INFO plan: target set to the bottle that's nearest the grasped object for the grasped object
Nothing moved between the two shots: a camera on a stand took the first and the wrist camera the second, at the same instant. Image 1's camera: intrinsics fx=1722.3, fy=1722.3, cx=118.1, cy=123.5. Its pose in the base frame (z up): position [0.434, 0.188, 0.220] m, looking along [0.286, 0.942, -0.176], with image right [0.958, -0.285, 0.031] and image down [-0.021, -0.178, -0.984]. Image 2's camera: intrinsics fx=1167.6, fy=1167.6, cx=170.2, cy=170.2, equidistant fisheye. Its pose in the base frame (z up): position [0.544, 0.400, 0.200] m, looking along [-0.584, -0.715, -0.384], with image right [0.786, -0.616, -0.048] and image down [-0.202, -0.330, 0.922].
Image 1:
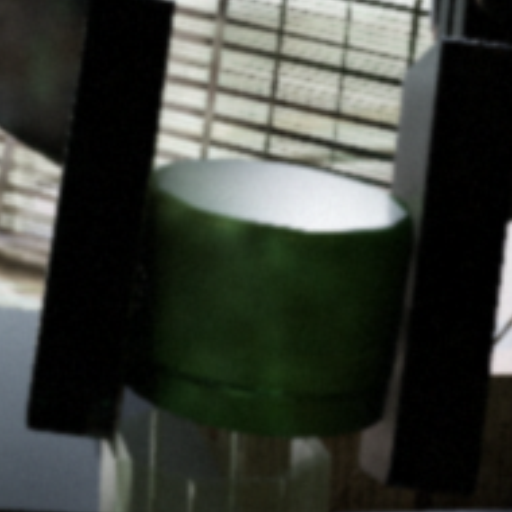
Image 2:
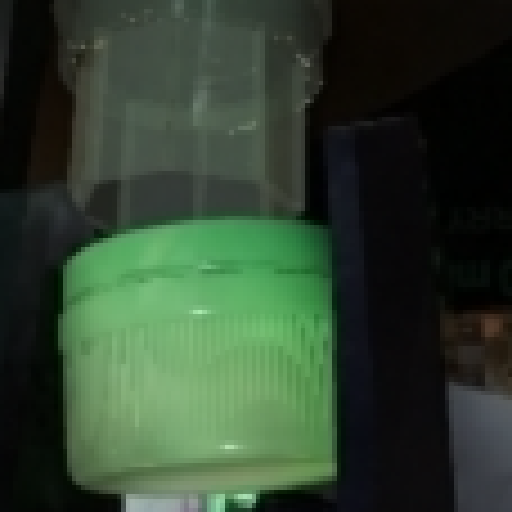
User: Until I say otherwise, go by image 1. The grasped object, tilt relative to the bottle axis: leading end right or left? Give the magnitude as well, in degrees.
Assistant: left, 5 degrees

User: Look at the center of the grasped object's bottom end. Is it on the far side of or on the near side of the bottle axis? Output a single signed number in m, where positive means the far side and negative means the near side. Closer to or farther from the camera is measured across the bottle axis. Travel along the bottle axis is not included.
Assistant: 0.0010

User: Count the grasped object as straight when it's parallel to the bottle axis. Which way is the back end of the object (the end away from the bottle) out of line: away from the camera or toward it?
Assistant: Toward it

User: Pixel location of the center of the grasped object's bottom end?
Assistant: (251, 381)

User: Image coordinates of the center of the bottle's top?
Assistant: (214, 442)

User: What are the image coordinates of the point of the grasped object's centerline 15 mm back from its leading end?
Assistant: (275, 222)

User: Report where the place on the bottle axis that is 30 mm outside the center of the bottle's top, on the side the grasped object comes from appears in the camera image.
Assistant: (229, 115)

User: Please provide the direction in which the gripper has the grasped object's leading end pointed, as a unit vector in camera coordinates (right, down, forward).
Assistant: [-0.12, 0.97, 0.22]

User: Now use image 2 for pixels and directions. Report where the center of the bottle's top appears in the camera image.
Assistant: (184, 210)

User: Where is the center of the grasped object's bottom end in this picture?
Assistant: (213, 267)

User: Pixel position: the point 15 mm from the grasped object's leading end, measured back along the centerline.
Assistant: (225, 446)

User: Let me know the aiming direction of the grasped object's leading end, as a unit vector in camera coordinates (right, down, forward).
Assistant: [-0.05, -0.93, 0.37]

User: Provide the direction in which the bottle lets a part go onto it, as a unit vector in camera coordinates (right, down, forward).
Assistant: [0.05, -0.92, 0.38]

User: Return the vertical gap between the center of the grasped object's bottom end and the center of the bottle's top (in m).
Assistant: 0.0056 m

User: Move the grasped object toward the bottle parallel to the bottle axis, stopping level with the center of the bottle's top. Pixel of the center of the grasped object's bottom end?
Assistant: (215, 204)

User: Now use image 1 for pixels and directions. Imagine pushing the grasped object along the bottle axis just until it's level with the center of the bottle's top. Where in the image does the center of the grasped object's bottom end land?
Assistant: (248, 440)
